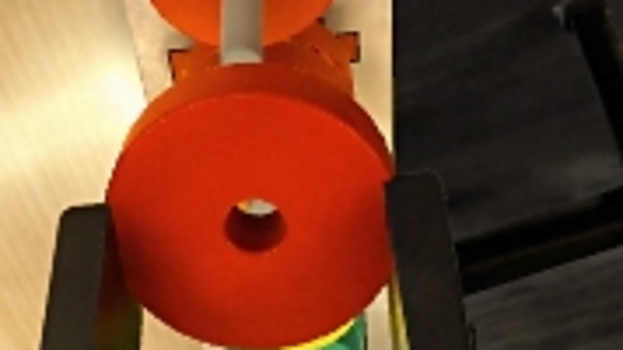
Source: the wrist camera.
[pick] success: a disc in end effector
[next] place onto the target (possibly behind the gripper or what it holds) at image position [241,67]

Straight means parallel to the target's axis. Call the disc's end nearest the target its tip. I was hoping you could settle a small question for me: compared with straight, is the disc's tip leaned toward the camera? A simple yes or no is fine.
No
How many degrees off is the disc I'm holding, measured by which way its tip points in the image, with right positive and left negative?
2.4°
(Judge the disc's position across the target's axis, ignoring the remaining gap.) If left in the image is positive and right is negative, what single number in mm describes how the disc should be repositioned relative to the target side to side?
+2.1 mm
